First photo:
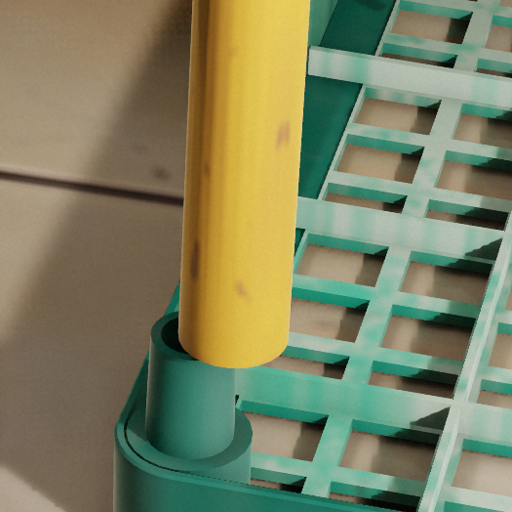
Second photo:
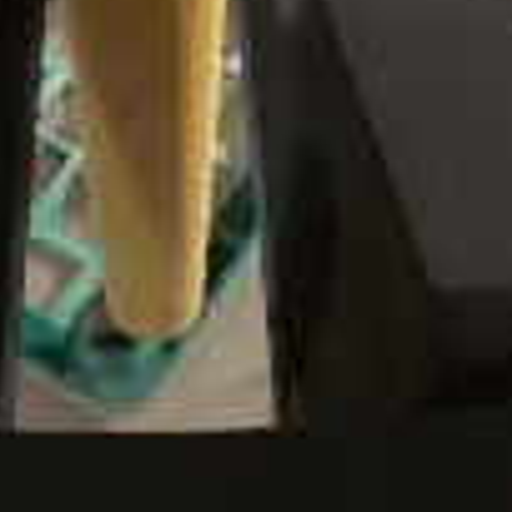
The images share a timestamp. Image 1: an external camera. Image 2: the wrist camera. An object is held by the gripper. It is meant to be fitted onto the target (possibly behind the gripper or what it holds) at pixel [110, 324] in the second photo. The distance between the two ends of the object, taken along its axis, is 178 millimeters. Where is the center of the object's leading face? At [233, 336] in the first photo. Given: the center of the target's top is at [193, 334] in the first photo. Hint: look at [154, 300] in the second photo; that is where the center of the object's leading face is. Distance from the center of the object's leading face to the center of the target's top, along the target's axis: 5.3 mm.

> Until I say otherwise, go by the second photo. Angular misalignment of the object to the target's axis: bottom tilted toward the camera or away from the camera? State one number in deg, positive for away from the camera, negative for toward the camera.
0
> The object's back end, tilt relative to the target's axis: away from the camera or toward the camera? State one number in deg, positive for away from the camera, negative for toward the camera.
0
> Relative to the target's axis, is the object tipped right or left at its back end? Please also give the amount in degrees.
1 deg left
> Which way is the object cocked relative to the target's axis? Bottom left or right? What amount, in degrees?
1 deg right
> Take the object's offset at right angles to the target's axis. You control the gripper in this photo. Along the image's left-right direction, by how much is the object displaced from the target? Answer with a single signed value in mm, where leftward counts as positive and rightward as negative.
-9 mm
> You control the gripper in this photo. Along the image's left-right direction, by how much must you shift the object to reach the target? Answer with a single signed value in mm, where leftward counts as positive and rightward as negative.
+9 mm
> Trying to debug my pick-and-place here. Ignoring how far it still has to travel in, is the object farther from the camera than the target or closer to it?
Farther
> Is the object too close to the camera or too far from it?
Too far
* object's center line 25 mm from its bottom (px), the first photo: [239, 218]
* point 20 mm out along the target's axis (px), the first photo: [198, 243]
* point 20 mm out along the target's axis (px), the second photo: [108, 299]
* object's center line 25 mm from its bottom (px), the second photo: [152, 265]
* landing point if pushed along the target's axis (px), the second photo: [154, 306]
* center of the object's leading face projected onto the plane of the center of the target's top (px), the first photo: [232, 360]
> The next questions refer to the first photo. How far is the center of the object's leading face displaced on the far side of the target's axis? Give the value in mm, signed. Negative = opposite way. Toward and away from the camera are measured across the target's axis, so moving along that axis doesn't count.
-7
